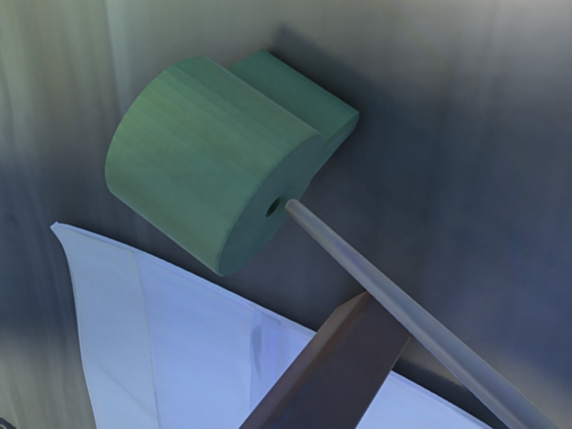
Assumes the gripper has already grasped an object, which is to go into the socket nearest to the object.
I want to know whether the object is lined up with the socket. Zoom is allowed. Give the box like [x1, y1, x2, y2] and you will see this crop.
[230, 140, 380, 290]
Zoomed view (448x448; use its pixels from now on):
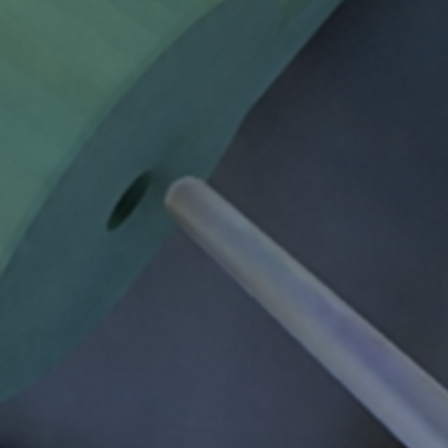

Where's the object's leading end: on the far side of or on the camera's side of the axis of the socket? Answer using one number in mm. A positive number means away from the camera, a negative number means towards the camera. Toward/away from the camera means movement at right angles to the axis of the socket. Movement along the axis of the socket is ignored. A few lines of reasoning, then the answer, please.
Leading end at (173, 186), socket at (129, 200)
Gap along the axis ≈ 1.7 mm
Pushed straight in, it lands at (157, 175)
Its miss has a component of 7.3 px away from the camera
Scale that way ≈ 2.83 px/mm
Offset = 7.3 / 2.83 = 2.6 mm
Answer: 2.6

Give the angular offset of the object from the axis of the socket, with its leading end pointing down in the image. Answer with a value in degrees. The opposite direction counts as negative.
-6

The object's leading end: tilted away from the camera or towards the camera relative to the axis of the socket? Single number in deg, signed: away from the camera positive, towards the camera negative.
8
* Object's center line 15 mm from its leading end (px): (301, 303)
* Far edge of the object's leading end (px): (179, 192)
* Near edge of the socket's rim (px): (122, 195)
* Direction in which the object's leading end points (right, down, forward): [-0.69, -0.64, 0.35]
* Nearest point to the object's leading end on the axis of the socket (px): (146, 212)
